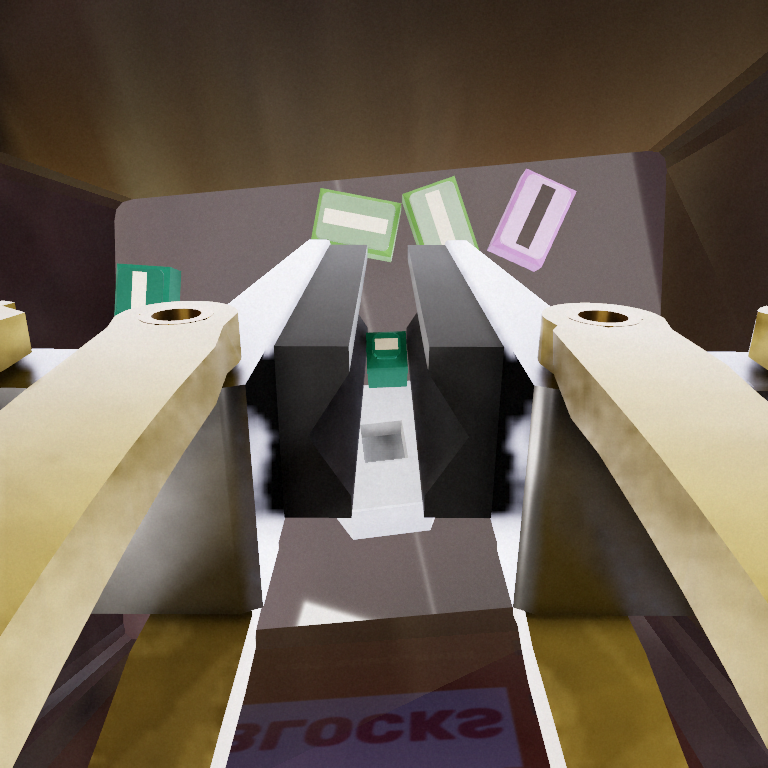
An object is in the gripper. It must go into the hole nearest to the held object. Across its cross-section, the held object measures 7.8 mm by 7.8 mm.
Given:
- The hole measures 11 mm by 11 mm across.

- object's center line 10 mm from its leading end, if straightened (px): x=387, y=340
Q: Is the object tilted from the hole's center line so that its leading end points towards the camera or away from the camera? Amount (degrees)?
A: 10° away
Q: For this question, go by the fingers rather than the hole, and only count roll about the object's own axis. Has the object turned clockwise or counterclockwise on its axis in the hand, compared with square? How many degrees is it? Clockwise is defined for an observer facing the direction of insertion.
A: 3° counterclockwise
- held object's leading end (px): x=386, y=370
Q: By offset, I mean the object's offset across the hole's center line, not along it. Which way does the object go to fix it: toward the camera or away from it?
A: Away from the camera, 1.7 mm.
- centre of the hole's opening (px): x=383, y=441
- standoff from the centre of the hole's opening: 34.1 mm
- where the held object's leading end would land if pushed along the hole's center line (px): x=385, y=447
